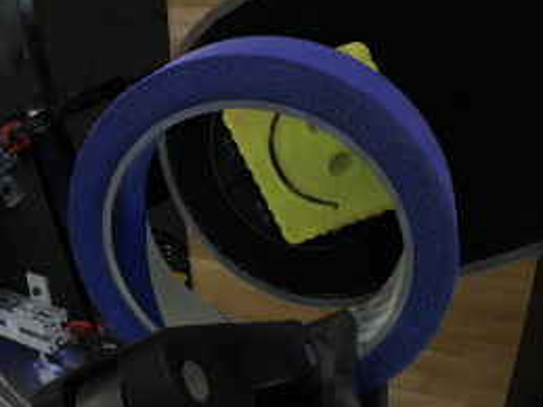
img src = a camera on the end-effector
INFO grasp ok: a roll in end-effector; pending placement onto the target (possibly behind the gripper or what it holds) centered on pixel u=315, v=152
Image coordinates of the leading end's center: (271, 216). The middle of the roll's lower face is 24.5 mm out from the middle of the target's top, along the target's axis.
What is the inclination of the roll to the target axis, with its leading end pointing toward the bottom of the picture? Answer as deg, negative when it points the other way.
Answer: -3

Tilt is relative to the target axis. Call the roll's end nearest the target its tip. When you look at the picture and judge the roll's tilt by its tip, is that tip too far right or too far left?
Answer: The tip is too far left.

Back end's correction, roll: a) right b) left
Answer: b

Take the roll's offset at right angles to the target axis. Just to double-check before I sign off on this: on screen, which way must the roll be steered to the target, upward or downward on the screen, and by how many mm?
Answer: Upward, 12.7 mm

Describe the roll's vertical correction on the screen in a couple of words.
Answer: Move it up

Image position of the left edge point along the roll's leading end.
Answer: (107, 207)

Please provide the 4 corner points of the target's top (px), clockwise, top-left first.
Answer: (217, 110), (346, 41), (422, 200), (288, 249)

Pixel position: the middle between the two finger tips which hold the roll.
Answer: (336, 353)

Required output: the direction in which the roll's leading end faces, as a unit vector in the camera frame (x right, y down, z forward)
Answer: [0.20, -0.50, 0.84]

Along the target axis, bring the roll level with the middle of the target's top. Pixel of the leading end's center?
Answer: (306, 189)
